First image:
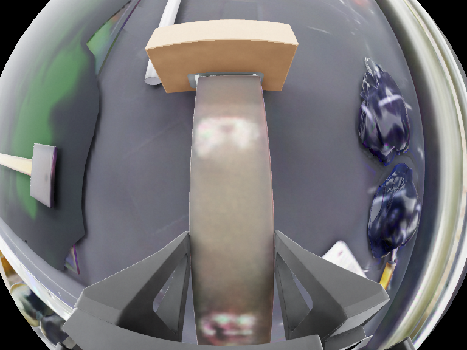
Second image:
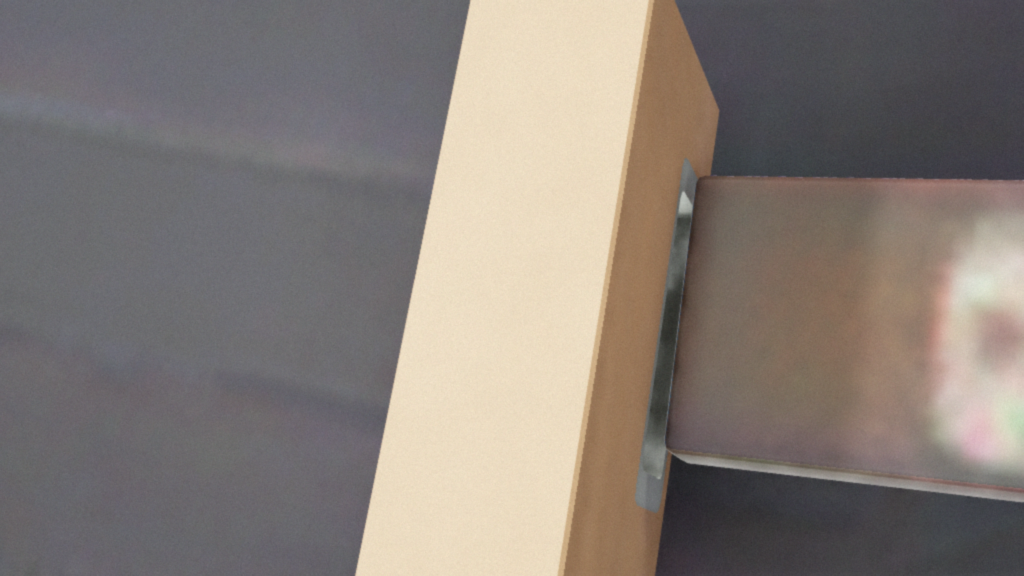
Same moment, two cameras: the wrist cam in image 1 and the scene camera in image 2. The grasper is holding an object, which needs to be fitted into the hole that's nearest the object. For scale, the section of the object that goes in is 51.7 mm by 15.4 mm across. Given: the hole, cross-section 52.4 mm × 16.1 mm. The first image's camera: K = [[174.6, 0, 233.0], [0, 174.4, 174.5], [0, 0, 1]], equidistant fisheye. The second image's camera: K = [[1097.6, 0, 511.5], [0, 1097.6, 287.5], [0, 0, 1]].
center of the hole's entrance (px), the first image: (225, 79)
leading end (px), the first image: (229, 80)
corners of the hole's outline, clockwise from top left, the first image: (194, 74), (256, 73), (254, 86), (197, 86)
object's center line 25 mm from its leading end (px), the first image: (229, 102)
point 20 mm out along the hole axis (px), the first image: (225, 97)
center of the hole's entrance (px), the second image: (671, 334)
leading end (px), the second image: (685, 317)
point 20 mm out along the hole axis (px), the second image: (780, 345)
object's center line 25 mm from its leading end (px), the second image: (825, 327)
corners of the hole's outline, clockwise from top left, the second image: (682, 187), (698, 216), (661, 480), (641, 469)
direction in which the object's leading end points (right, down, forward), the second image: [-0.92, -0.06, 0.39]
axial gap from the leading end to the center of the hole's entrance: 2.6 mm
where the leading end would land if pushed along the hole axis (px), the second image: (671, 316)
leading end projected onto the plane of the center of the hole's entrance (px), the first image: (229, 78)
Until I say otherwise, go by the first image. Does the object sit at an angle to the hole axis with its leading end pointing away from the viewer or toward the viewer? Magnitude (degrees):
1° away
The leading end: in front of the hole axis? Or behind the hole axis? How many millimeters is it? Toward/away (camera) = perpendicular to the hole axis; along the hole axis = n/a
2.0 mm in front
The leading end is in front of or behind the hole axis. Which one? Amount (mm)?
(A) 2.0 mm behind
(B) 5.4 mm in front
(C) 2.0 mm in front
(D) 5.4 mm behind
C
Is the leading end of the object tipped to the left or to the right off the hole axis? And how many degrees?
1° left
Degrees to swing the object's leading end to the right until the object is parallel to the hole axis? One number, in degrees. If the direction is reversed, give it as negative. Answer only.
1
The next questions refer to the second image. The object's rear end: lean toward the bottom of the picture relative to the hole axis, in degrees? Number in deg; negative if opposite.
-1
